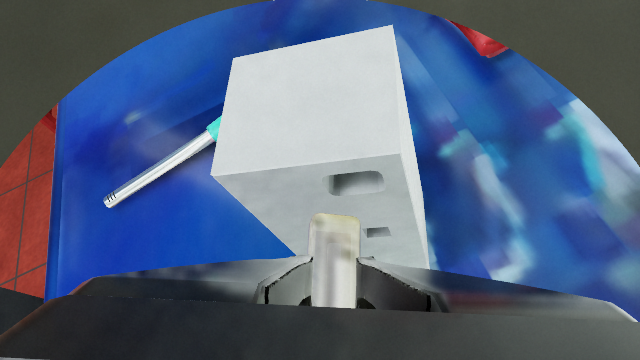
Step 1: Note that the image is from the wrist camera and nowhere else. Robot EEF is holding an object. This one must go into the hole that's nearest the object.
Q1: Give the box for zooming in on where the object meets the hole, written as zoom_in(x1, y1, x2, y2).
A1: zoom_in(210, 120, 430, 340)
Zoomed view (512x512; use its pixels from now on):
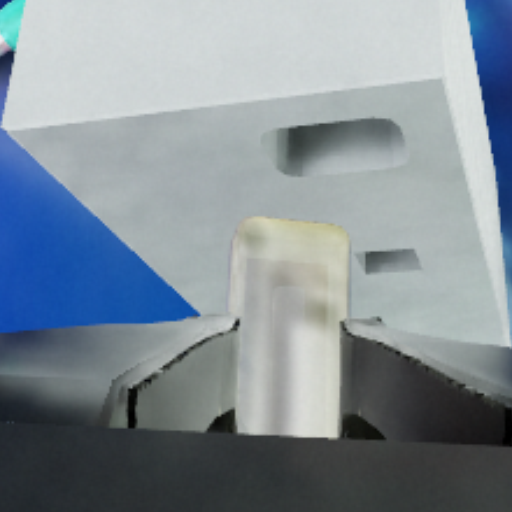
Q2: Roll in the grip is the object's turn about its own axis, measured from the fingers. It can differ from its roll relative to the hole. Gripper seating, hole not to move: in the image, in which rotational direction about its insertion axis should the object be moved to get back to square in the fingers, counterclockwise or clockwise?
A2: Counterclockwise
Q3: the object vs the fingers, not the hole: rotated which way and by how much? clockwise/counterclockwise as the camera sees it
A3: clockwise, 9°
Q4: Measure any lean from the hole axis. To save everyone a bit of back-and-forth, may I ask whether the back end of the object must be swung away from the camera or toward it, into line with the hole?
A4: Toward
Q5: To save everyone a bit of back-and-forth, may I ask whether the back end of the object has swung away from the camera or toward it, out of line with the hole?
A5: Away
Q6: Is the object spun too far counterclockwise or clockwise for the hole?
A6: Clockwise
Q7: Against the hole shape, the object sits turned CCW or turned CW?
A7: CW
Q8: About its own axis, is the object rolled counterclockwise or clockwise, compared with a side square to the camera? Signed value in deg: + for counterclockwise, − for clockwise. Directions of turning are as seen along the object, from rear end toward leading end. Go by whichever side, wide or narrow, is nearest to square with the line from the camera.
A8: -10
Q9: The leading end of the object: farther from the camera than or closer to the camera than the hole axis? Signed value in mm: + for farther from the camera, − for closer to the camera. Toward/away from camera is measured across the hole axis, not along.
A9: -2.0
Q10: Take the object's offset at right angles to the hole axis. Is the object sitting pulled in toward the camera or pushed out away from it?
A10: Pulled in toward the camera, 2.0 mm.
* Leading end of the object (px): (289, 227)
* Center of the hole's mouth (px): (335, 149)
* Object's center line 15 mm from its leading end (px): (285, 345)
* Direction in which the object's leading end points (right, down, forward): [0.05, -0.91, 0.42]
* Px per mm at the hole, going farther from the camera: 3.5
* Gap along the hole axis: 12.4 mm
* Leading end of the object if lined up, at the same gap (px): (335, 234)
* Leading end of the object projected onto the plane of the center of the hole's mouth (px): (291, 141)
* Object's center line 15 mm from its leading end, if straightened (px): (286, 342)
